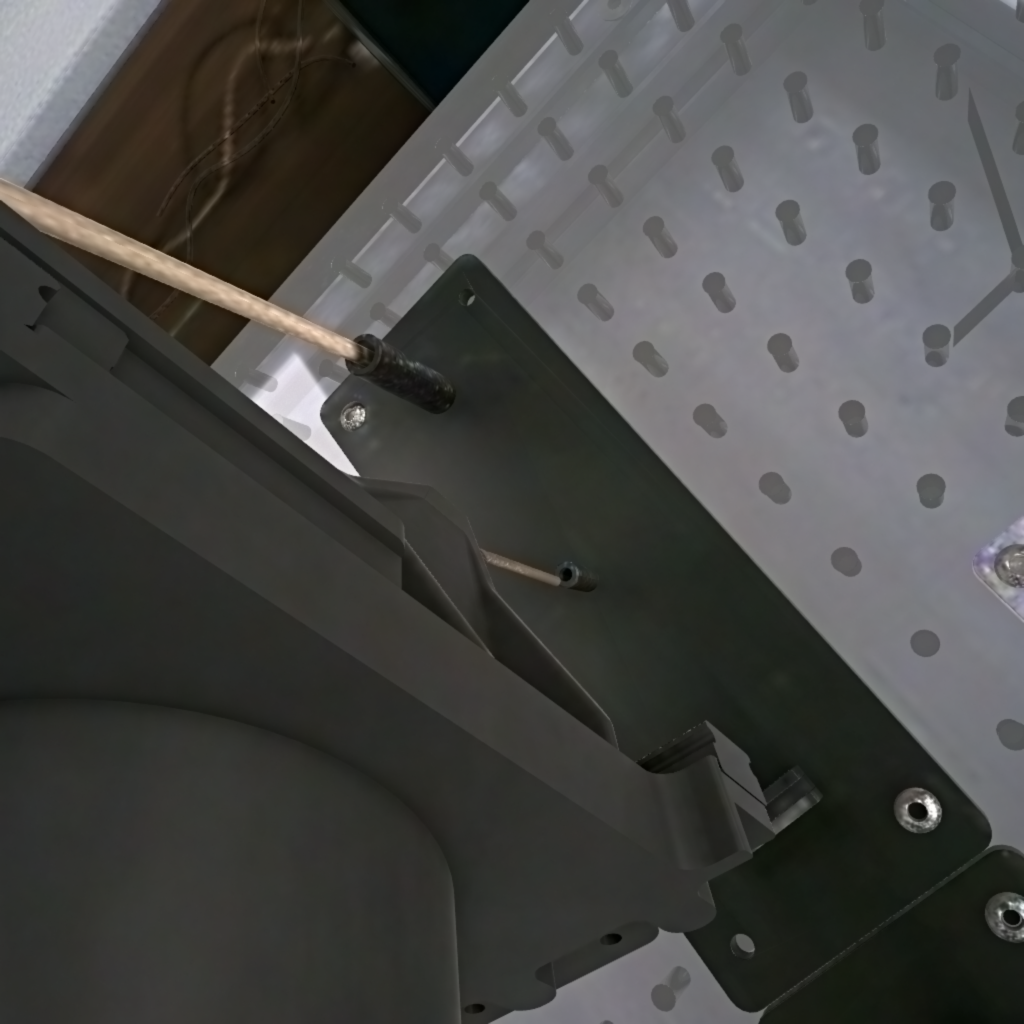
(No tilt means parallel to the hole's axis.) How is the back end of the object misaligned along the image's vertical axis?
Tilted up
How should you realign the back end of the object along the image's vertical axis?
Tilt it down
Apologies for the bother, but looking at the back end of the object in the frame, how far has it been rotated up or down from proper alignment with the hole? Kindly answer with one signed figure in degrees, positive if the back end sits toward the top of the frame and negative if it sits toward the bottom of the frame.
+4°
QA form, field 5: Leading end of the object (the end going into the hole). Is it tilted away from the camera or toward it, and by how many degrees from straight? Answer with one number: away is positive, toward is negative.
-7°
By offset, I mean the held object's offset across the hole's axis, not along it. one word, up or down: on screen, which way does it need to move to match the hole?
up
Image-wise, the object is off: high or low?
Low
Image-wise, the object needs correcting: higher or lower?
Higher
